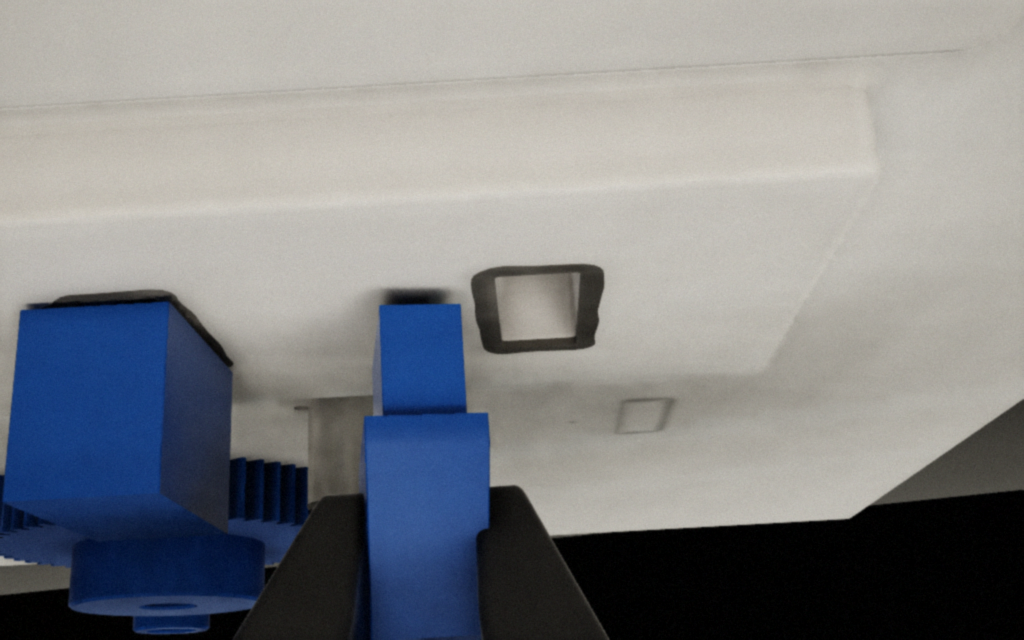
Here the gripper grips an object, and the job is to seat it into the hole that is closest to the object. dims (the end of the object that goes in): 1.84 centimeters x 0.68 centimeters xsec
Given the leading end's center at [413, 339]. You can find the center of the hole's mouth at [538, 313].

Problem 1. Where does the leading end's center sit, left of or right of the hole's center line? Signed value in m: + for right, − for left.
-0.0115
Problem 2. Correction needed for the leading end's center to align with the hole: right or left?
right
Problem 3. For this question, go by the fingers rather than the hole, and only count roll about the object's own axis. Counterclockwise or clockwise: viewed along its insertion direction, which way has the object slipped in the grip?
It has slipped clockwise in the grip.
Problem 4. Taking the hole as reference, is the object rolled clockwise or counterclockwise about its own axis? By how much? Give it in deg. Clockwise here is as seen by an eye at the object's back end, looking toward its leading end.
10° clockwise
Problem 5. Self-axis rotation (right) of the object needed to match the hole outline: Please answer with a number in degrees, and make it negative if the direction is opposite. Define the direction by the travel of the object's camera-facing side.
-10
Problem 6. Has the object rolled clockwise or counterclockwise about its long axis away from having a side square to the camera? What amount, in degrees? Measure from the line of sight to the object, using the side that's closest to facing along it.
4° clockwise
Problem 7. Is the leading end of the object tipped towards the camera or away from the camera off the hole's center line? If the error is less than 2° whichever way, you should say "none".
none
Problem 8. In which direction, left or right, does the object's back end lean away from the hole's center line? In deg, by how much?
1° right
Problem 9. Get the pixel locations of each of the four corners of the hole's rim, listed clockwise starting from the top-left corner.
[493, 276], [582, 271], [576, 344], [501, 348]
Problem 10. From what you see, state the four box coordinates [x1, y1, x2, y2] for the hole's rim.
[493, 271, 582, 348]
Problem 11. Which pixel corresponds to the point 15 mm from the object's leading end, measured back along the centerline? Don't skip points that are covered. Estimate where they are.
[420, 504]
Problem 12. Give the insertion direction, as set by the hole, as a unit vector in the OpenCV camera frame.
[-0.05, -0.94, 0.33]
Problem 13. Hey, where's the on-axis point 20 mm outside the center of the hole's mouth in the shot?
[552, 532]
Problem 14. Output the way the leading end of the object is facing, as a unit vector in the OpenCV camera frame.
[-0.07, -0.94, 0.32]
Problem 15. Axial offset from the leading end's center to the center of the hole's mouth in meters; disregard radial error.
0.0021 m
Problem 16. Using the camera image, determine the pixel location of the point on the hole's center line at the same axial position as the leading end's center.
[540, 335]
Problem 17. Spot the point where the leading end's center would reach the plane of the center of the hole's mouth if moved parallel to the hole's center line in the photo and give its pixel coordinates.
[412, 317]
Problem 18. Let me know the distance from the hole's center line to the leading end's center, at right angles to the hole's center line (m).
0.0115
